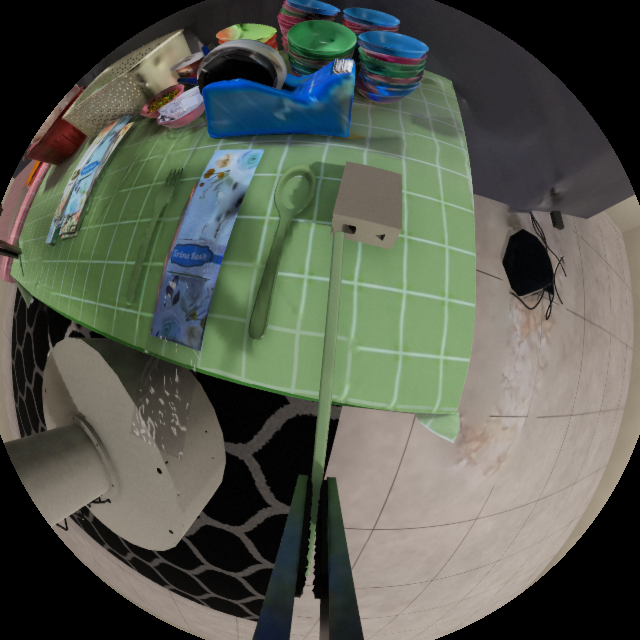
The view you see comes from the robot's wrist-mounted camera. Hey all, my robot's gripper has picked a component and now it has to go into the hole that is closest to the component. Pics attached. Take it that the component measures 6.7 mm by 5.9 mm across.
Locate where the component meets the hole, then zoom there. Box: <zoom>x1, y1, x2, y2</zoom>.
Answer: <zoom>300, 190, 400, 290</zoom>
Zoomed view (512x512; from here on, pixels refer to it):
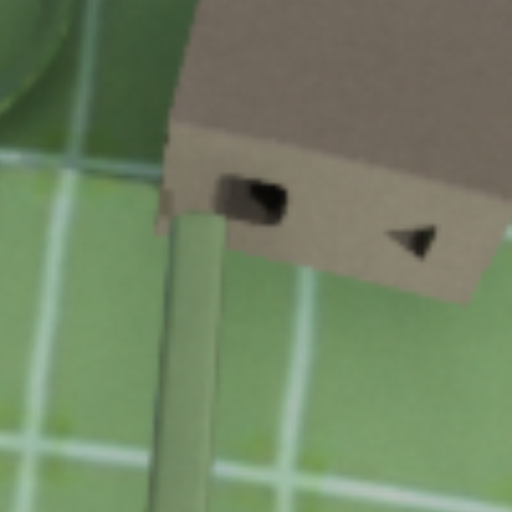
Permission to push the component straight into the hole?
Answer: No. Tilt the component's rear end 6.1 degrees left and 4.3 degrees away from the camera, pivoting on its leading end. Turn it 7.7 degrees clockwise, as seen from its rear end. Move the component 5.3 mm right and 3.5 mm away from the camera. Then guide it straight in.
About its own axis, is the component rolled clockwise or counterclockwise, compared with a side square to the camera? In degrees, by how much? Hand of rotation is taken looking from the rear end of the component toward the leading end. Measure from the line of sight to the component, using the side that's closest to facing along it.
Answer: Hard to tell from this view: somewhere between 20.0 degrees clockwise and 16.0 degrees counterclockwise. A closer look or another angle would help.
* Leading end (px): (199, 224)
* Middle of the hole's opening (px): (248, 201)
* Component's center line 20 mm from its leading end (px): (190, 357)
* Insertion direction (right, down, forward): [0.20, -0.93, 0.29]
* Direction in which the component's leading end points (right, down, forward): [0.10, -0.93, 0.36]
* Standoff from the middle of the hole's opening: 8.2 mm
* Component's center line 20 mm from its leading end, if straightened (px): (169, 361)
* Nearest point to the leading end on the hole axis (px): (239, 250)
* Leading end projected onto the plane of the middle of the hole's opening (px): (210, 174)
